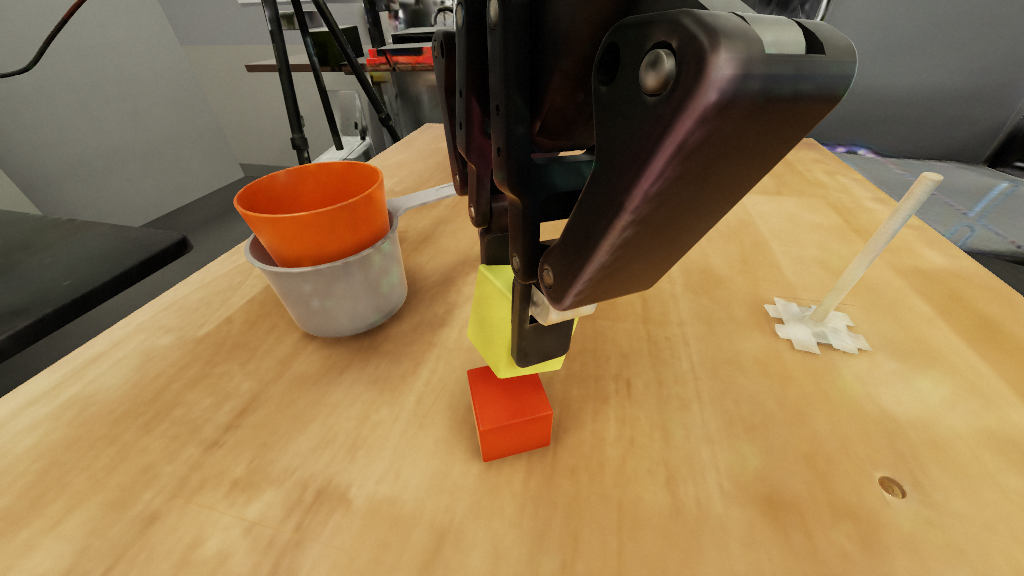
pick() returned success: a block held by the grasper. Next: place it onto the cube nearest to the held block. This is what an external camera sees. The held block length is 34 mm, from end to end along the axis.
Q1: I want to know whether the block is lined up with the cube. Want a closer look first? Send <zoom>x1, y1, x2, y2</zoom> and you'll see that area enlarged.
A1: <zoom>410, 260, 600, 450</zoom>
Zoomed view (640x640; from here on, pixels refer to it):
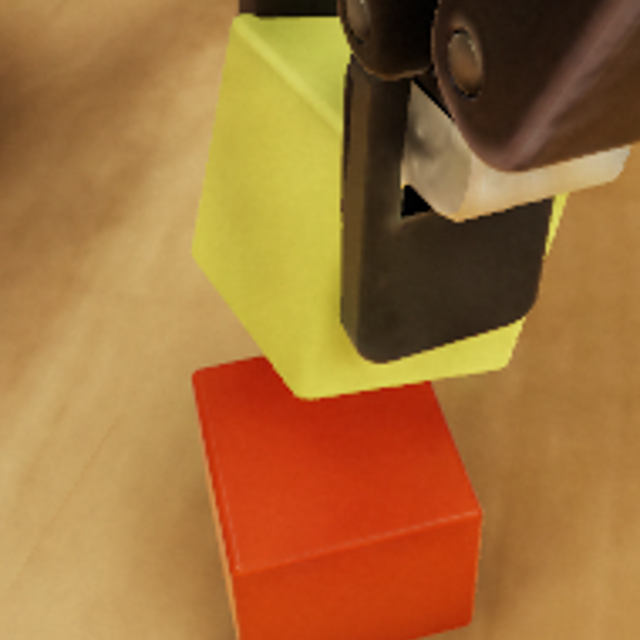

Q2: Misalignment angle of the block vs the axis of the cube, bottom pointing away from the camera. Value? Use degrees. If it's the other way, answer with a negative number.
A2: -8.9

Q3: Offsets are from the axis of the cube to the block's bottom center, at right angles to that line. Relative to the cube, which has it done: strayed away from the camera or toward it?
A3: away

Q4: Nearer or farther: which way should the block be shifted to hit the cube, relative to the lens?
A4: Nearer

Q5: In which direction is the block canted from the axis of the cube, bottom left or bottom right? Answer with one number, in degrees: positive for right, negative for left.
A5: -13.5

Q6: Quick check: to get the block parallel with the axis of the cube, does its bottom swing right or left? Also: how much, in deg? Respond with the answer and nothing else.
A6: 13.5° right

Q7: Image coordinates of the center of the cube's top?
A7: (328, 435)

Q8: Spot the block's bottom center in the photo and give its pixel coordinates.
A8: (344, 310)

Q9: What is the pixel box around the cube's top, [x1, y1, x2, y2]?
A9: [188, 318, 485, 577]

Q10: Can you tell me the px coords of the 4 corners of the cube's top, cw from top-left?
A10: (188, 367), (407, 318), (485, 511), (232, 577)

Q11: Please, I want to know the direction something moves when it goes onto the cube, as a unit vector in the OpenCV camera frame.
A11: [0.02, 0.78, 0.62]

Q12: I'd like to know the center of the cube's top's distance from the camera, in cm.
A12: 16.8 cm

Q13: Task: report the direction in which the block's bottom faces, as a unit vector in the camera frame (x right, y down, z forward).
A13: [-0.20, 0.85, 0.48]

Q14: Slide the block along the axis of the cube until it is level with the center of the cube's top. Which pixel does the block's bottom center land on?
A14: (348, 420)
